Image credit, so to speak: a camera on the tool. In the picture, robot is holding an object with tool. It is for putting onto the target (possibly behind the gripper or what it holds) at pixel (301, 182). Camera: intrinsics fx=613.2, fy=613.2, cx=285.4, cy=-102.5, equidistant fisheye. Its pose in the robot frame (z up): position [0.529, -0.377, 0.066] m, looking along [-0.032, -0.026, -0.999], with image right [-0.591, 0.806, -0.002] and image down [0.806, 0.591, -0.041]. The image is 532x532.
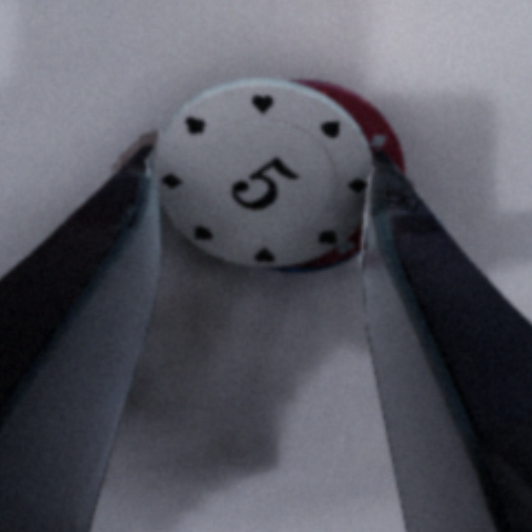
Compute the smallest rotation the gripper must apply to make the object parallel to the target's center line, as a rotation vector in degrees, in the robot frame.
[3, -6, 0]

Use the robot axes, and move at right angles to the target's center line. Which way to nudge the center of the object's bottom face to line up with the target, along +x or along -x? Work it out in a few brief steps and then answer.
Move right ≈ 6.7 mm, along [-0.58, 0.82, 0.00]
Move to the far side ≈ 2.4 mm, along [0.82, 0.58, 0.00]
x: 6.7 × -0.58 + 2.4 × 0.82 = -1.9 mm
=> -x

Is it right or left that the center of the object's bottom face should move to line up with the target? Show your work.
Leading end at (264, 175), target at (301, 182)
Gap along the axis ≈ 2.8 mm
Pushed straight on, it lands at (264, 169)
Its miss has a component of 36.7 px left
Scale that way ≈ 5.47 px/mm
Offset = 36.7 / 5.47 = 6.7 mm
=> right

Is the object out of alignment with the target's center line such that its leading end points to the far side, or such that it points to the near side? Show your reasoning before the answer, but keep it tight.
If it were straight, the object would be seen about 24° from end-on
It's seen about 31° from end-on
Its rear end leans 31 - 24 = 7° to the far side, so its leading end points to the near side
=> near side

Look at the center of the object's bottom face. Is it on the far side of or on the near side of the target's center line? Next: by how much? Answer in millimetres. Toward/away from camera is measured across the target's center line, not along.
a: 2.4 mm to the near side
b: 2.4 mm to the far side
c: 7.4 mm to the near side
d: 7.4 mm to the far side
a

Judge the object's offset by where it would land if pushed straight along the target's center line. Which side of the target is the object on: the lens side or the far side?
the lens side
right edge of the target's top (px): (406, 180)
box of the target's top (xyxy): [195, 83, 405, 268]
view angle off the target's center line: 24°
